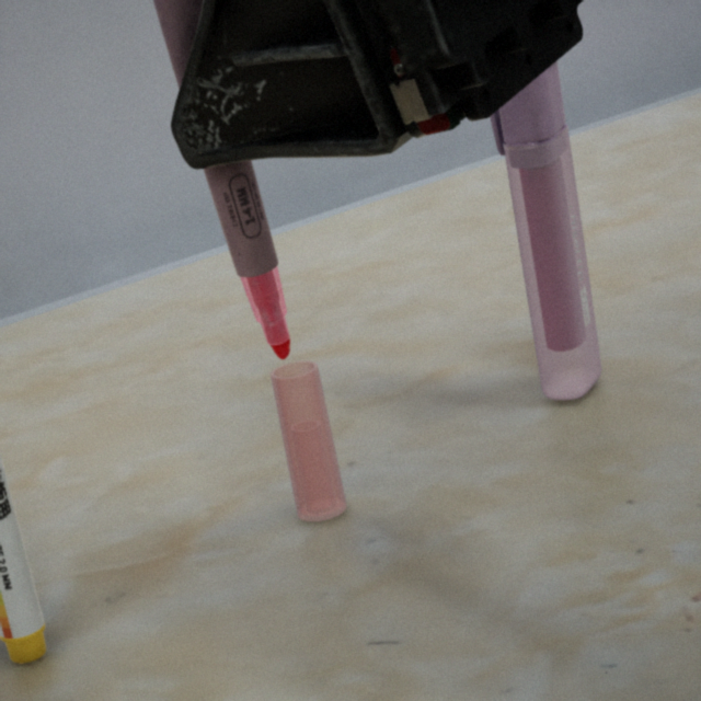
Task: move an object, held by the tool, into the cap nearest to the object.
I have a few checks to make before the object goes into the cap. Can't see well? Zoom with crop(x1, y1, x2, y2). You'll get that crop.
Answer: crop(220, 240, 400, 420)
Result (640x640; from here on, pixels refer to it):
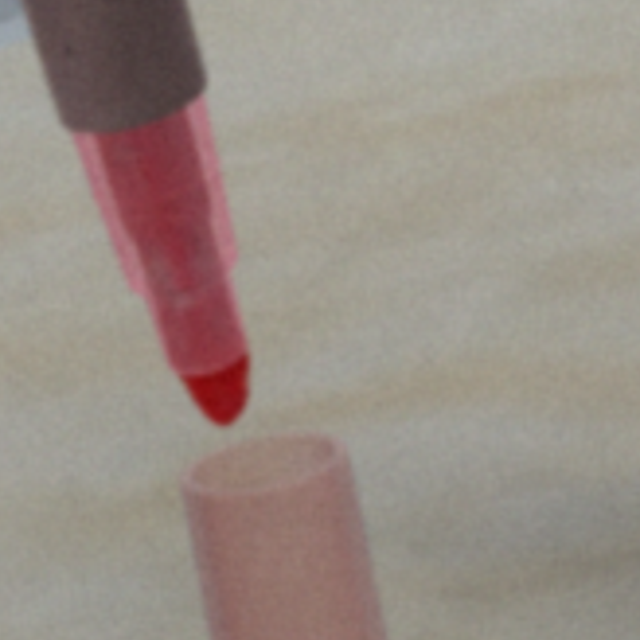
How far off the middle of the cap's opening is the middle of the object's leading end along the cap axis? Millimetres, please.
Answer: 3.7 mm
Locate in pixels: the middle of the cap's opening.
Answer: (263, 462)
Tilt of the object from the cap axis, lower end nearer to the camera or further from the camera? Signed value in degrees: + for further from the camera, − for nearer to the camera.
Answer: 6
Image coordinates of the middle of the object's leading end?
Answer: (229, 424)
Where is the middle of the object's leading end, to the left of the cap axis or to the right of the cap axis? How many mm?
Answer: 1.9 mm left
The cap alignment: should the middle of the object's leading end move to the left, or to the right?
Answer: Right
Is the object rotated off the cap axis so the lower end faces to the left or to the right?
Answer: Right
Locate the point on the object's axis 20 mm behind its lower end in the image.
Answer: (157, 179)
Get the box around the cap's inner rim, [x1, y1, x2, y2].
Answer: [191, 436, 335, 490]
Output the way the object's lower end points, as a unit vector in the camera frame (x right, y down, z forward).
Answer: [0.24, 0.88, 0.41]
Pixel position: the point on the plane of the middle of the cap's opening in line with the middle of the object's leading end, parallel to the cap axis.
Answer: (238, 471)
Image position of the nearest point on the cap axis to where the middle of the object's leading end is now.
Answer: (253, 416)
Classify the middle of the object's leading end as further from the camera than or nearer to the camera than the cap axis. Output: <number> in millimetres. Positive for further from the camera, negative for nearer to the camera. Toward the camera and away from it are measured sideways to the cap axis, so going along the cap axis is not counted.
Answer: -0.8
